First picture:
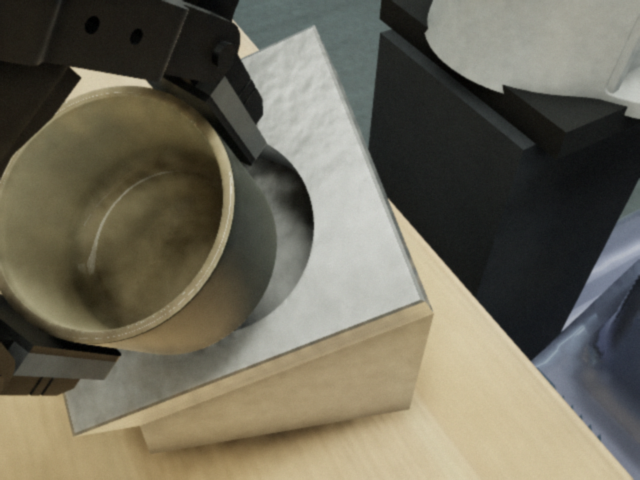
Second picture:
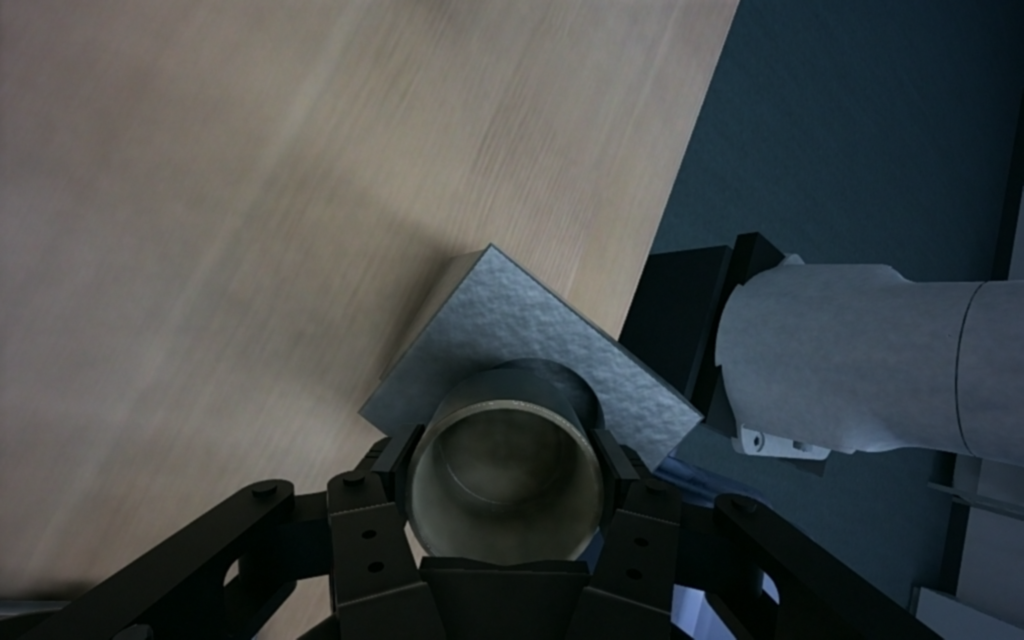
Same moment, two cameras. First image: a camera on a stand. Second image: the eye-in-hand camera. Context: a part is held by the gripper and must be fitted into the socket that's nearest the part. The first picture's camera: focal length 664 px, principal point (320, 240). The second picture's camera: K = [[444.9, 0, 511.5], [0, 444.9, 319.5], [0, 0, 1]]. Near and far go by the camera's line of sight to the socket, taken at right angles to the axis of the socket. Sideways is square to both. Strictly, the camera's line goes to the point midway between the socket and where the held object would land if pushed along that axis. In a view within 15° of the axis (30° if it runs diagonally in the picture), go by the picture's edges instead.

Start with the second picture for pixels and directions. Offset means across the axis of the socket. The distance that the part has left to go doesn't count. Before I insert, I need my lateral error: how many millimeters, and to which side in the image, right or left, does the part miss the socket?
9 mm, left
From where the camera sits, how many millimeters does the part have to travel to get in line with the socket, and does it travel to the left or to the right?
9 mm, to the right
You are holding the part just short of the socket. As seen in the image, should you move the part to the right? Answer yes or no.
Yes
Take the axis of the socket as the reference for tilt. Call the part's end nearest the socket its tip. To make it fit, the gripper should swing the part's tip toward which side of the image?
Right
